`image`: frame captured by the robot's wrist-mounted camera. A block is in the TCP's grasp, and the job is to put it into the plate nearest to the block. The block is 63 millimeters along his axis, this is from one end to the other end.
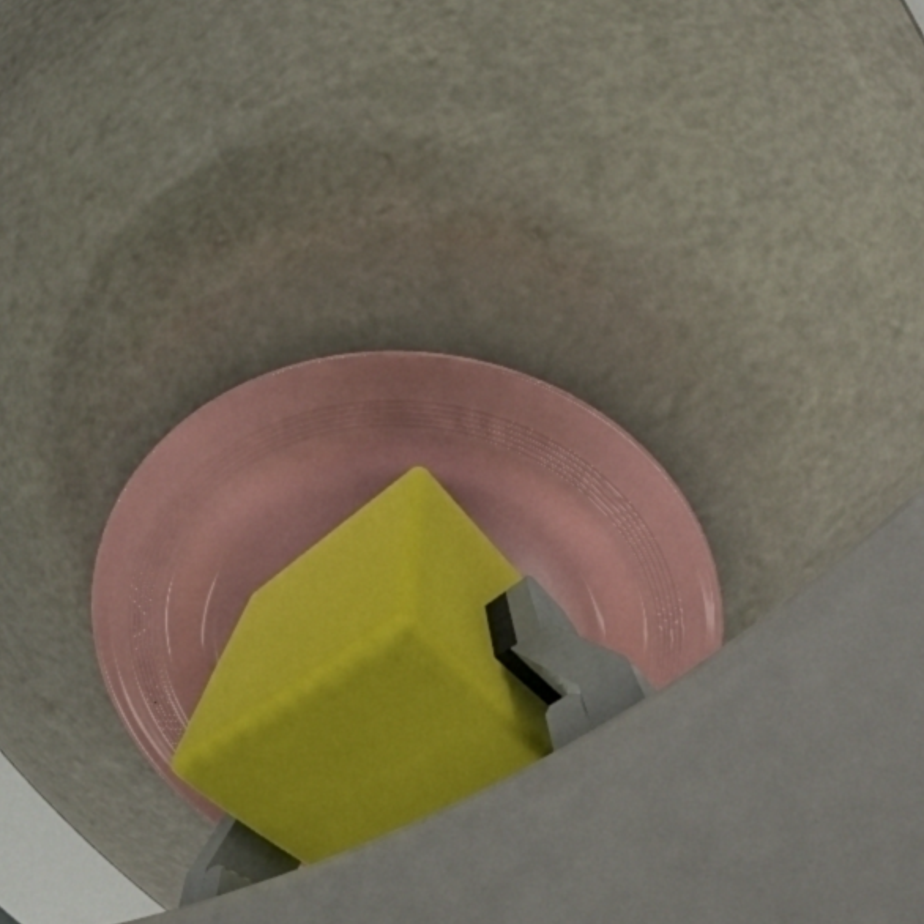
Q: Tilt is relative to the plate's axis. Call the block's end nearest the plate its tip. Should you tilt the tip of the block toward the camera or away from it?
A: away
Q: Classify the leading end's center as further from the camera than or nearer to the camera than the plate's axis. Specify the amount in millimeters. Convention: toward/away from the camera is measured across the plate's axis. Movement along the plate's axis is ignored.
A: 34 mm nearer
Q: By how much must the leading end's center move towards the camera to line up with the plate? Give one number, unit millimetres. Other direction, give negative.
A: -34
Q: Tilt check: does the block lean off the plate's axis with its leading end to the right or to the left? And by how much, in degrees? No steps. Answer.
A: 1° left
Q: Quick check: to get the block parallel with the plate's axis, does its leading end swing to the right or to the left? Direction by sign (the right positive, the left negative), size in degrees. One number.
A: 1
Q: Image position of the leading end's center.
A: (408, 612)
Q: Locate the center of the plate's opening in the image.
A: (399, 697)
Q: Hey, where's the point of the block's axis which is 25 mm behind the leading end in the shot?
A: (403, 674)
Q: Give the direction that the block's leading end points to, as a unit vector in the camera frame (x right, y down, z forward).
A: [0.02, -0.36, 0.93]
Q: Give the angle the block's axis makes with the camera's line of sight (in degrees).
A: 34
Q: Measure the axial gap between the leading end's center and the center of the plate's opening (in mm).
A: 7
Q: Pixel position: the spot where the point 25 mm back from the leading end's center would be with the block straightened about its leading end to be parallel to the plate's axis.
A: (402, 667)
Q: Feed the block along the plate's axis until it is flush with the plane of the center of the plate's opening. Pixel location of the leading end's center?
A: (410, 599)
